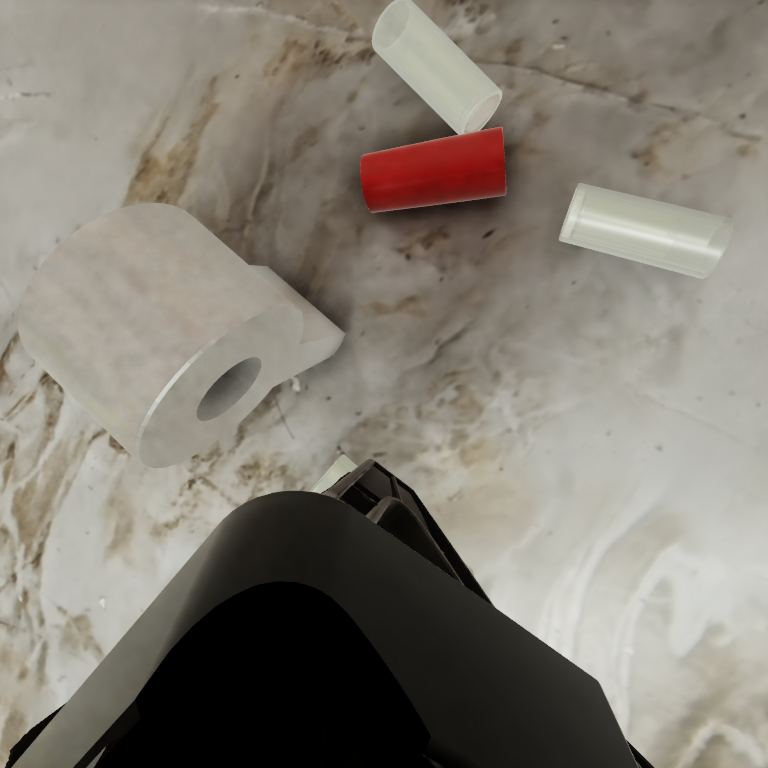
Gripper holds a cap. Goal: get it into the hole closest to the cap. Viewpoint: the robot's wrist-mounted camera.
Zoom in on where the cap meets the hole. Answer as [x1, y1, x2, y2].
[170, 290, 440, 560]
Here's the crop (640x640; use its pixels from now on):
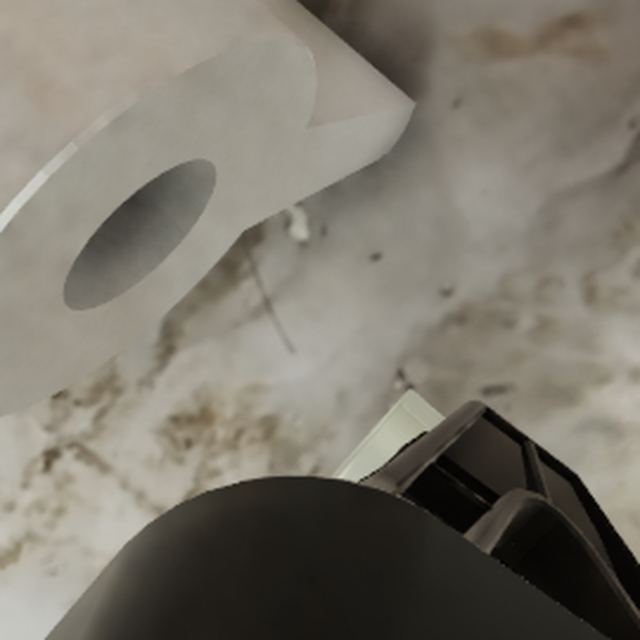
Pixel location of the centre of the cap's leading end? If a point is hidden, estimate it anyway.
x=353, y=453
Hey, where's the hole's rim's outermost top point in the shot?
x=214, y=165
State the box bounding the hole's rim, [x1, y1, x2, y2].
[63, 159, 216, 310]
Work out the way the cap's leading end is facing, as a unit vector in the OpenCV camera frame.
[-0.75, -0.66, 0.01]
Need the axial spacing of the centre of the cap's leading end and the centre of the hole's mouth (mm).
28 mm
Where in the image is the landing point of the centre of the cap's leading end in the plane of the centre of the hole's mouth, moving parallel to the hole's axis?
x=131, y=248
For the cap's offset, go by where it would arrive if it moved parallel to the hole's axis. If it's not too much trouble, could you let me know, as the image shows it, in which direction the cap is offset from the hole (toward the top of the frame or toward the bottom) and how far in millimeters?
Toward the bottom of the frame, 2 mm
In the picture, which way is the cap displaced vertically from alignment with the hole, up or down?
Down
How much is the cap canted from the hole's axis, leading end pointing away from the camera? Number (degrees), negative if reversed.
-8
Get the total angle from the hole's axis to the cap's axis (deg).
8°
